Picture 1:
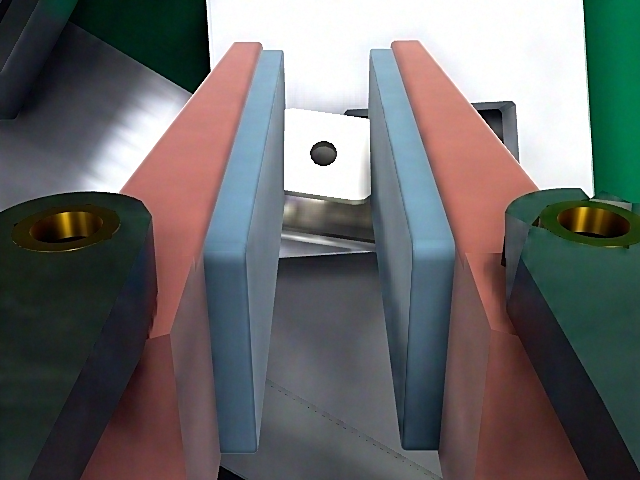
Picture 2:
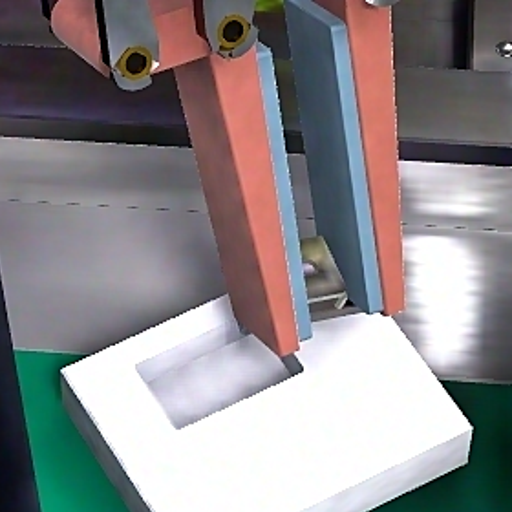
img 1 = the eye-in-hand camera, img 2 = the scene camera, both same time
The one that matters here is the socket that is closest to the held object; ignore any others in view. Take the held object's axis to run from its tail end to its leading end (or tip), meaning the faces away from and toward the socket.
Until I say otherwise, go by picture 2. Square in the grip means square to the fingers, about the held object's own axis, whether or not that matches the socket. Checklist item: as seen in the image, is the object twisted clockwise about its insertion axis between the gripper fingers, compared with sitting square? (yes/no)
Yes
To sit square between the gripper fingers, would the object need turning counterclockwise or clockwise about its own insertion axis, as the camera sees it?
Counterclockwise
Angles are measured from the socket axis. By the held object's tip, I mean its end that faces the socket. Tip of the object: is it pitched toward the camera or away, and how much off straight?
Away, 13°
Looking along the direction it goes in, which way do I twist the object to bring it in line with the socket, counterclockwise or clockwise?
Twist it 13° counterclockwise.
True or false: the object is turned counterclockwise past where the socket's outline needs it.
False
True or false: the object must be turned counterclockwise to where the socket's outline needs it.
True
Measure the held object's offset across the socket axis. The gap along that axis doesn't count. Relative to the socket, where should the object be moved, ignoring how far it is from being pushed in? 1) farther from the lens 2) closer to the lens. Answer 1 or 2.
2
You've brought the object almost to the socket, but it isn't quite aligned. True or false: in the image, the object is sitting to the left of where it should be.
False
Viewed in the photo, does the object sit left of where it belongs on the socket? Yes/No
No
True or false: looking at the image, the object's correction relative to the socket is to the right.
False
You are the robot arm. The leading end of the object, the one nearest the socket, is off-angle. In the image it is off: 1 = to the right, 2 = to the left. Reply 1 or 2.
2
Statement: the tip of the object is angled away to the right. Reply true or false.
false
